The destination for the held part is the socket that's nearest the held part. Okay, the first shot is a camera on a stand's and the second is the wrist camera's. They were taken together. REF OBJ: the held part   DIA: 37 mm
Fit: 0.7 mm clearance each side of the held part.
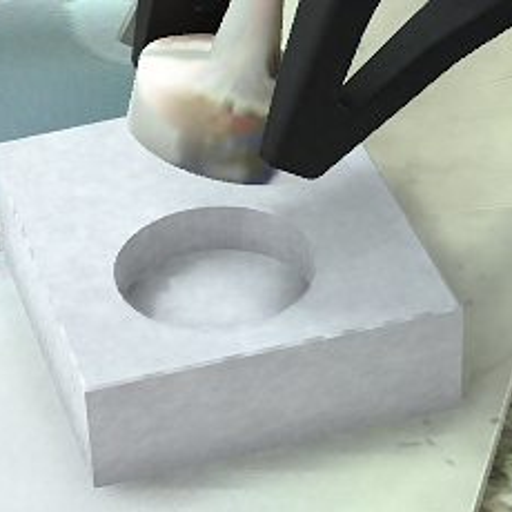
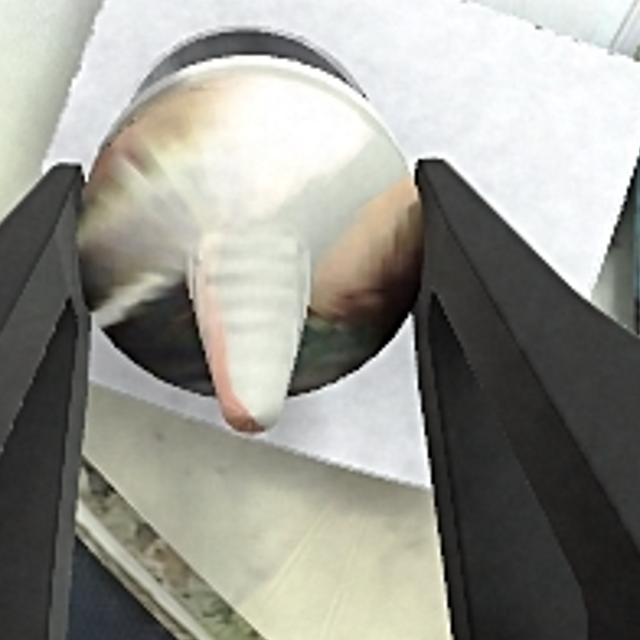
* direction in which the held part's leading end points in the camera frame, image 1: [-0.17, 0.84, 0.51]
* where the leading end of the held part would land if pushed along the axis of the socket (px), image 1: (231, 258)
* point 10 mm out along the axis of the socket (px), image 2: (247, 164)
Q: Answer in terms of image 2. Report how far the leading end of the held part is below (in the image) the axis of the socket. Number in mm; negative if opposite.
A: 3.9
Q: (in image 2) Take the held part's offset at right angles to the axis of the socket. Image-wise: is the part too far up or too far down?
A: Too far down
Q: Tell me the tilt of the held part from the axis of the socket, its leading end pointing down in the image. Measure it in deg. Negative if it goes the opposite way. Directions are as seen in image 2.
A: -18
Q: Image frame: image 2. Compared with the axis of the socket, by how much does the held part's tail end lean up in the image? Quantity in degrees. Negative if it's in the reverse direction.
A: -18
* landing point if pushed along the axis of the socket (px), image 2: (246, 187)
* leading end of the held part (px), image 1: (225, 141)
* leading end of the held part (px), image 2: (249, 207)
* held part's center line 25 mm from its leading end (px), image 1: (255, 16)
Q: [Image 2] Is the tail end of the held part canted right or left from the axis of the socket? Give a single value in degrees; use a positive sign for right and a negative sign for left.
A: -1
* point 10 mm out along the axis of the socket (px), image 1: (212, 224)
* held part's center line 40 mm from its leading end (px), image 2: (251, 405)
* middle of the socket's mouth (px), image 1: (214, 266)
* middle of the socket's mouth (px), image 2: (246, 159)
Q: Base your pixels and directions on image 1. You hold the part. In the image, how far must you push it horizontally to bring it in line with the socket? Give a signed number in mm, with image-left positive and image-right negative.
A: +3.2 mm
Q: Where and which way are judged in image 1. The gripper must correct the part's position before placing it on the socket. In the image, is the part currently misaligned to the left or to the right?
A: To the right
